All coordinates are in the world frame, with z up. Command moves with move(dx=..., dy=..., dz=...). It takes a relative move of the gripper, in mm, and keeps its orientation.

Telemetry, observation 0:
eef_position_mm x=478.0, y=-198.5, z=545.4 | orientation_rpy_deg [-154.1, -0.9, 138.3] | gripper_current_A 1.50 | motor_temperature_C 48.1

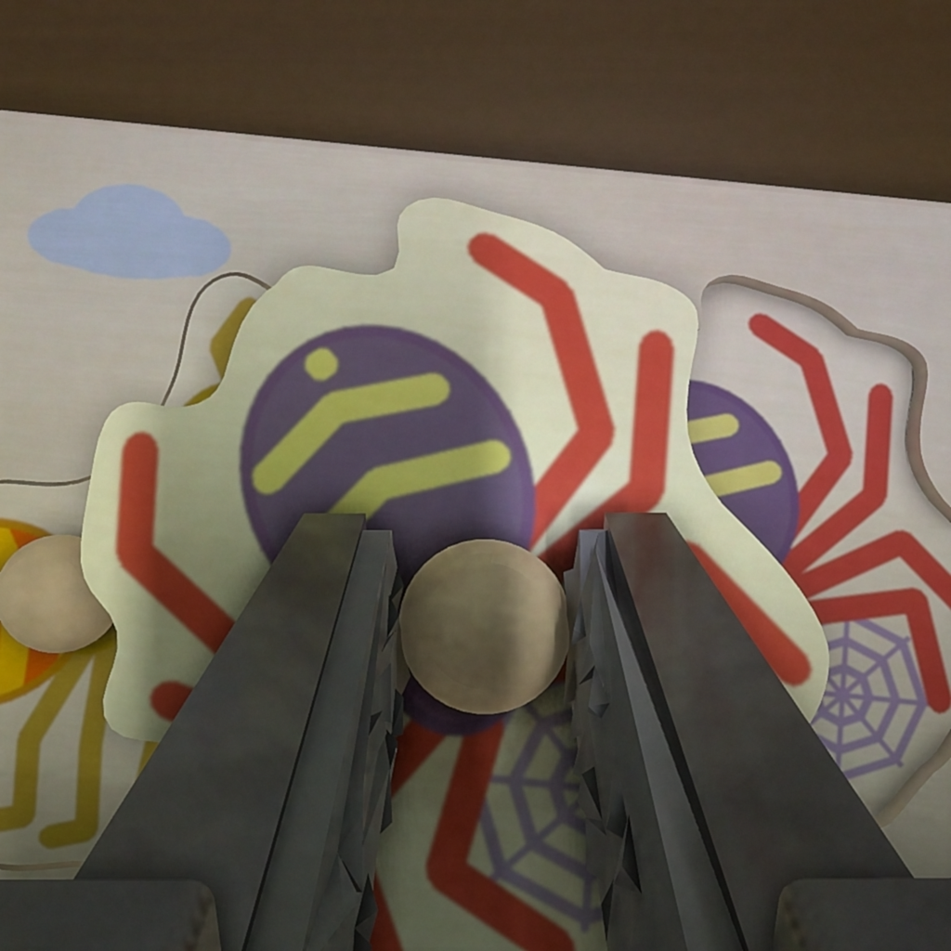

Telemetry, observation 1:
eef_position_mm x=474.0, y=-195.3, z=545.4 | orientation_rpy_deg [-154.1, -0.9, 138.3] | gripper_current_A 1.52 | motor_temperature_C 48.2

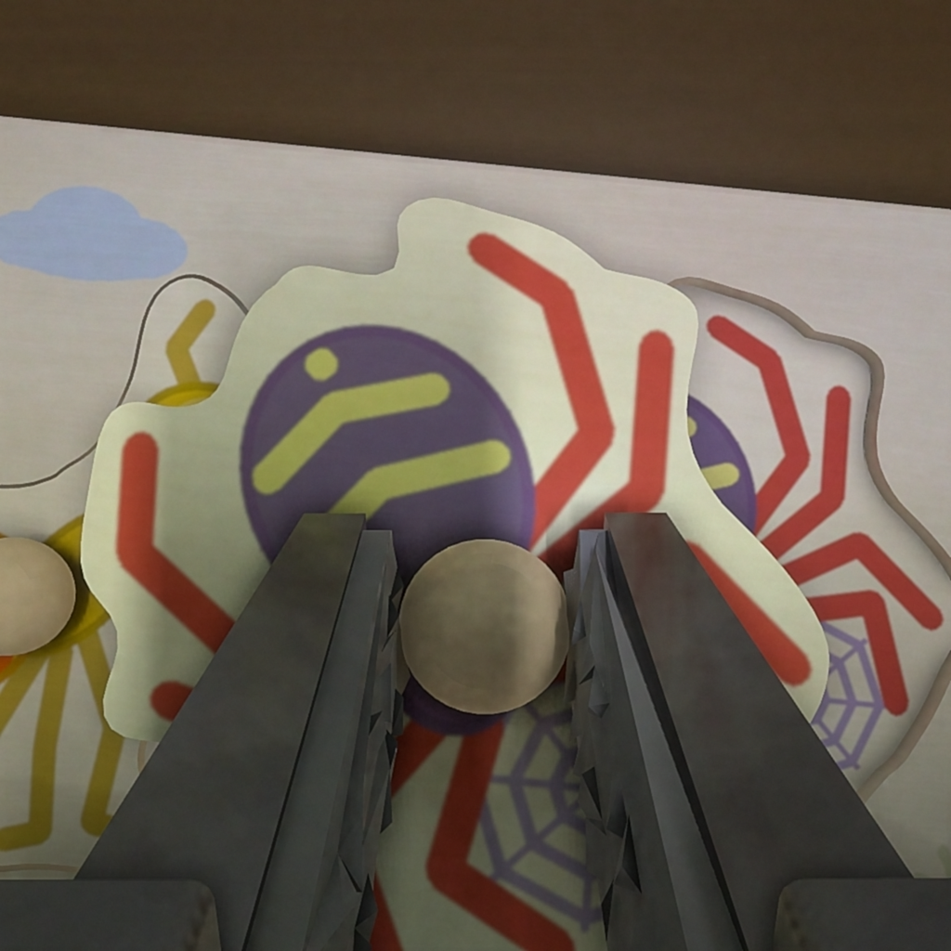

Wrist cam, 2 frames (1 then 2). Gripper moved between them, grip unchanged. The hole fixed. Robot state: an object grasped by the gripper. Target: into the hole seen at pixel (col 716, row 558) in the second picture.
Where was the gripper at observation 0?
x=478.0, y=-198.5, z=545.4

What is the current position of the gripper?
x=474.0, y=-195.3, z=545.4

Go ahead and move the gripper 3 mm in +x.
move(dx=3.0, dy=0.0, dz=0.0)
